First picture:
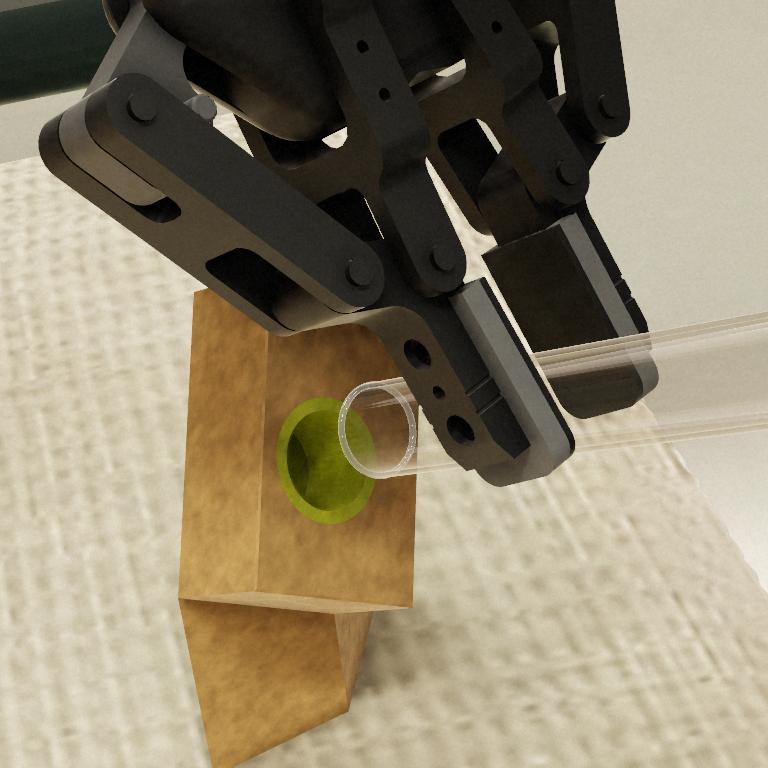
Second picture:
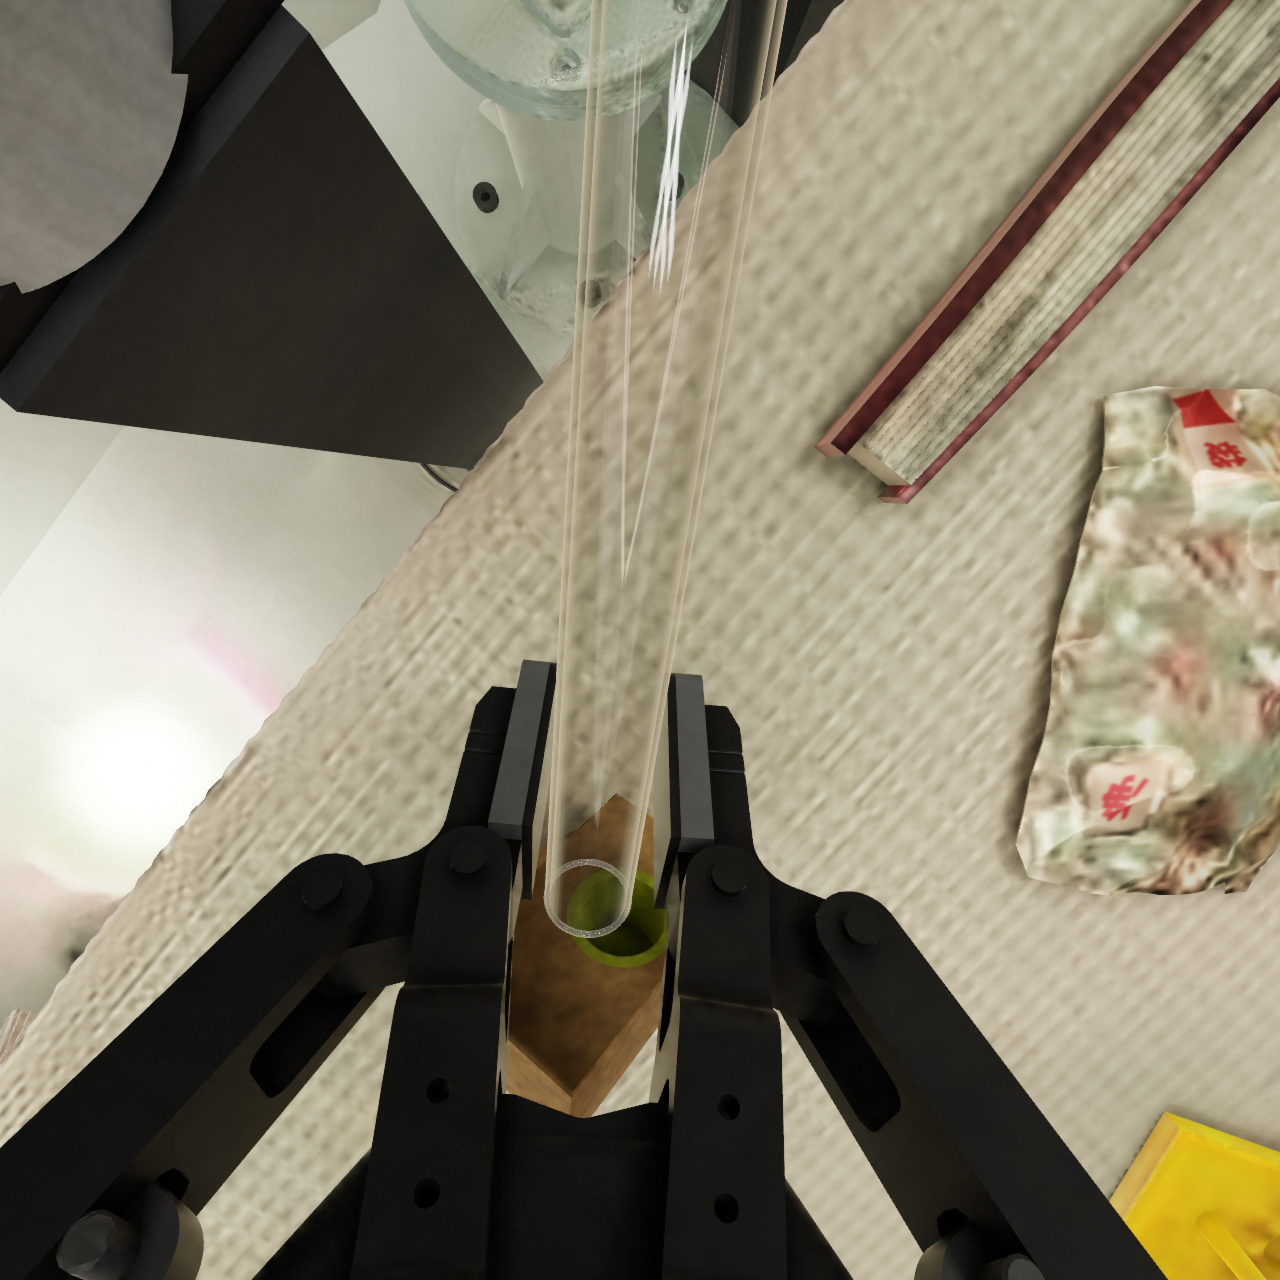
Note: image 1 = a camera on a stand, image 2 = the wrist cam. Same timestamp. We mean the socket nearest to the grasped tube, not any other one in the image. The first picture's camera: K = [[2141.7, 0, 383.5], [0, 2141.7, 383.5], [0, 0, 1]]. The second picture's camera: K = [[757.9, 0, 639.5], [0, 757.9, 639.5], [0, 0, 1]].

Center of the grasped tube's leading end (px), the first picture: (375, 430)
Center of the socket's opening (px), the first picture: (327, 460)
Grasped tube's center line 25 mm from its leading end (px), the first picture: (453, 418)
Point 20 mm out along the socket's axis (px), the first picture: (387, 450)
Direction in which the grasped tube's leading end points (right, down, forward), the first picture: [-0.62, 0.11, 0.78]
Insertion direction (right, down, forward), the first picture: [-0.63, 0.13, 0.77]
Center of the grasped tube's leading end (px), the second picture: (587, 898)
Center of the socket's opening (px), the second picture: (622, 914)
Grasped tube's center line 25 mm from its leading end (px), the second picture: (595, 830)
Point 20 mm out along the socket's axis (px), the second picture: (628, 864)
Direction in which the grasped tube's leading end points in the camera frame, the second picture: [-0.11, 0.79, 0.61]
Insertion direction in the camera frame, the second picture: [-0.09, 0.78, 0.62]
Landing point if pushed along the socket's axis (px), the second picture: (586, 917)
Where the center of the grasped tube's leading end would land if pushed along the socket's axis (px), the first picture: (351, 434)
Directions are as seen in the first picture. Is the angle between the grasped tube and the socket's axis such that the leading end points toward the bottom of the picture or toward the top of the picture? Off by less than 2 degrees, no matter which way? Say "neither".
neither
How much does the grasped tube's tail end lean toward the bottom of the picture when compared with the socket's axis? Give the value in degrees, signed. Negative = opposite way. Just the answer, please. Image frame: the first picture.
1
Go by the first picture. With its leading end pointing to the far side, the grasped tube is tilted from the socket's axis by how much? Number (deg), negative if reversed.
1
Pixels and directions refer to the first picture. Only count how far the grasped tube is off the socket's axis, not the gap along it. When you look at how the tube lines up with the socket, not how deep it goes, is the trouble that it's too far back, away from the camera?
Yes
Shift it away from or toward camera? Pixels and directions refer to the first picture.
Toward
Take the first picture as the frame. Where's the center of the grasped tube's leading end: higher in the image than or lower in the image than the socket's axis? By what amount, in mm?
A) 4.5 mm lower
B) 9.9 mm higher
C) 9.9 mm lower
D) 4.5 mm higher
D
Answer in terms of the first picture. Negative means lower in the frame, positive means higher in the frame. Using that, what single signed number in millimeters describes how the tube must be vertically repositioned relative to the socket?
-4.5 mm
